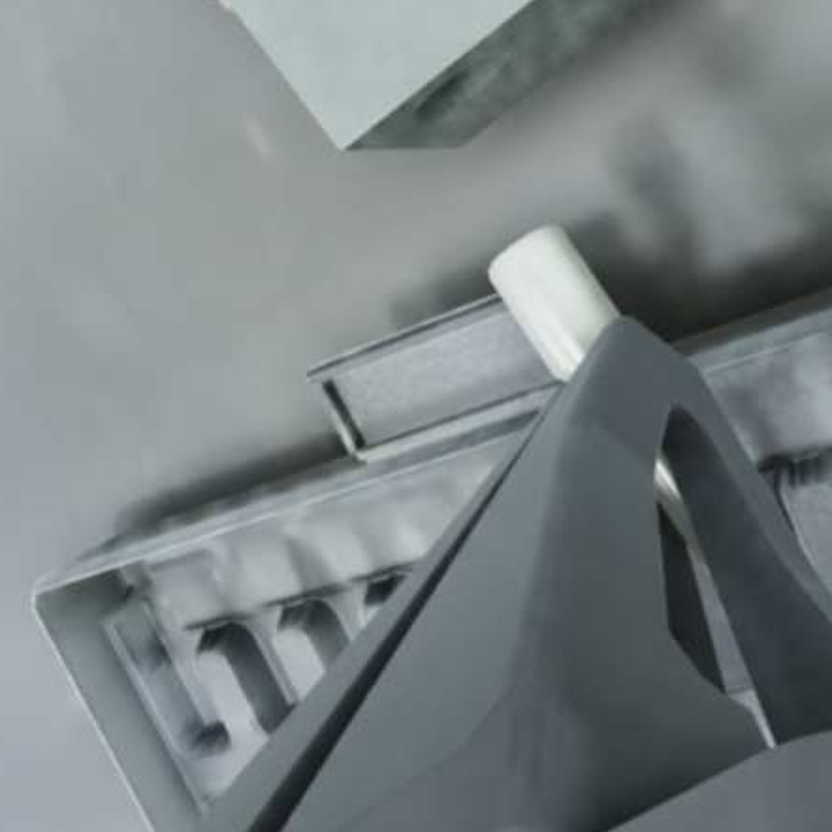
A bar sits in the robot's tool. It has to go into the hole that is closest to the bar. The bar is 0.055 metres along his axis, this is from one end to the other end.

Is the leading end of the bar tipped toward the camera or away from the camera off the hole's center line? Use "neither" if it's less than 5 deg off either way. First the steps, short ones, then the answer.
If it were straight, the bar would be seen about 86° from end-on
It's seen about 78° from end-on
Its back end leans 86 - 78 = 8° toward the camera, so its leading end points away from the camera
Answer: away
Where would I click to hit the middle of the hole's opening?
(460, 89)
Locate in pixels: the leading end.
(520, 246)
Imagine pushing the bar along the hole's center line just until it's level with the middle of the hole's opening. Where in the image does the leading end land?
(422, 115)
